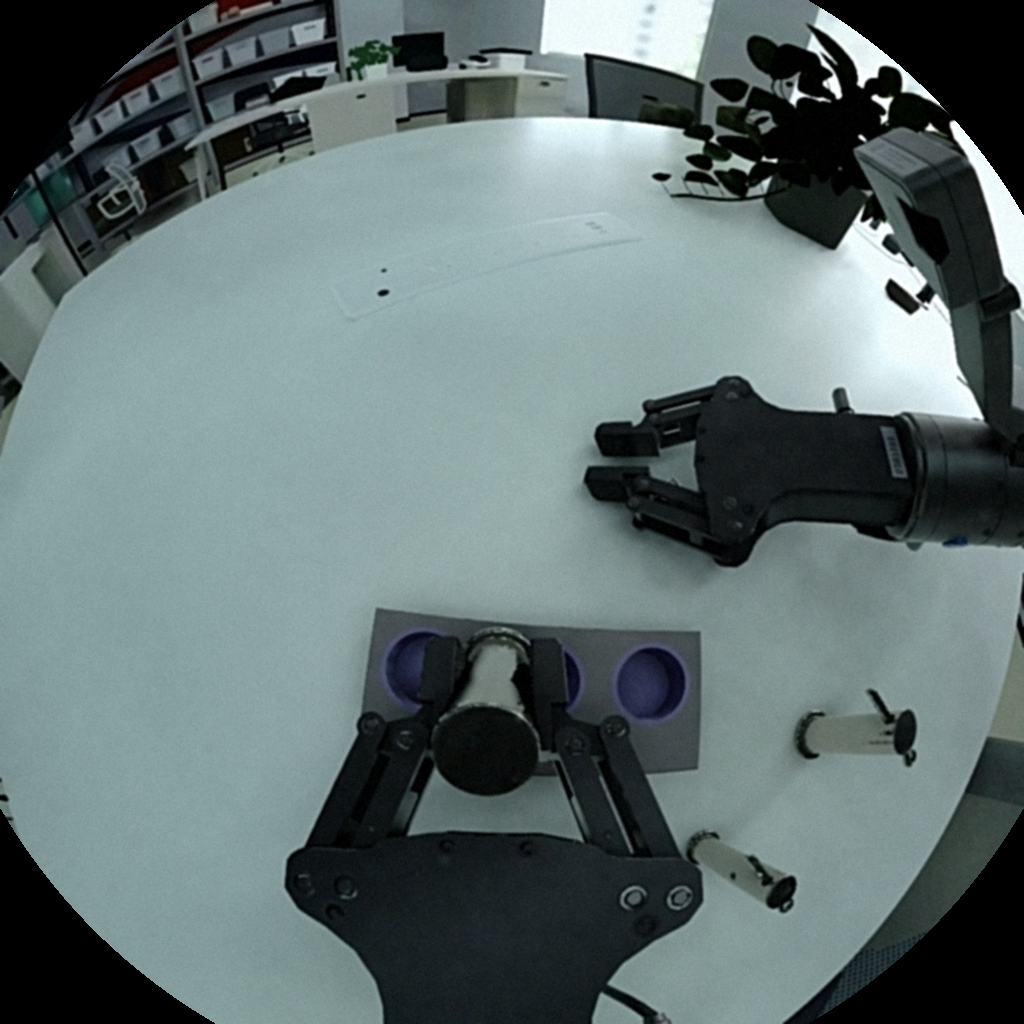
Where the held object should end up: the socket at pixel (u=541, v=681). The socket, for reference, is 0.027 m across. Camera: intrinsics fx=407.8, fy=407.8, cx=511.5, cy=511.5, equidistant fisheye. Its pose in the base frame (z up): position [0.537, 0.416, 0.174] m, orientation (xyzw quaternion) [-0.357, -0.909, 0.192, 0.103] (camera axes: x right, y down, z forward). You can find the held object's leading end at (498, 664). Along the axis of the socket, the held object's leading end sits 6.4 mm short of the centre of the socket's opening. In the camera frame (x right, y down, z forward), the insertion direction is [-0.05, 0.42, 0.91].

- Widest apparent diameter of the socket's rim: 78 px
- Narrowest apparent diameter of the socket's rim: 76 px
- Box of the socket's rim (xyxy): [502, 643, 579, 719]
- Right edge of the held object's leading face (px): (538, 665)
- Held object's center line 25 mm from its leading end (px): (495, 687)
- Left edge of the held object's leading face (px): (459, 663)
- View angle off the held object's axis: 15°
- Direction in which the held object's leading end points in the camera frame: [0.01, 0.12, 0.99]
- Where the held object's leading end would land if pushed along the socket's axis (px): (498, 665)
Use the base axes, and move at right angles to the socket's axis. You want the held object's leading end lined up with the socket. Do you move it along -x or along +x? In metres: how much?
0.0068 m -x
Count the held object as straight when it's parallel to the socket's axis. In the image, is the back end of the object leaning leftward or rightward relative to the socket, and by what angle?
Leftward, 3°
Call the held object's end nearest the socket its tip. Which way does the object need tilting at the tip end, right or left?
Left
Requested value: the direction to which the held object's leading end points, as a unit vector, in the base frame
[-0.26, -0.19, -0.95]
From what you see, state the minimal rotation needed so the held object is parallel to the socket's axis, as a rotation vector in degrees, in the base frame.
[11, -15, 0]
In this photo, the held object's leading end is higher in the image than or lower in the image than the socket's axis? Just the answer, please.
Higher
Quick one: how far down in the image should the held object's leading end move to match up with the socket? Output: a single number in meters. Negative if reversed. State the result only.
+0.0055
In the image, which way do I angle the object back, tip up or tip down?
Tip down
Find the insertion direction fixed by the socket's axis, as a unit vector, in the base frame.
[0.00, 0.00, -1.00]
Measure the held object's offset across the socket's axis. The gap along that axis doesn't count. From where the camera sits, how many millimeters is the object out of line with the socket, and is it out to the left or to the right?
14.7 mm, to the left
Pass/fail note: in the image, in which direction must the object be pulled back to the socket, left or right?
Right
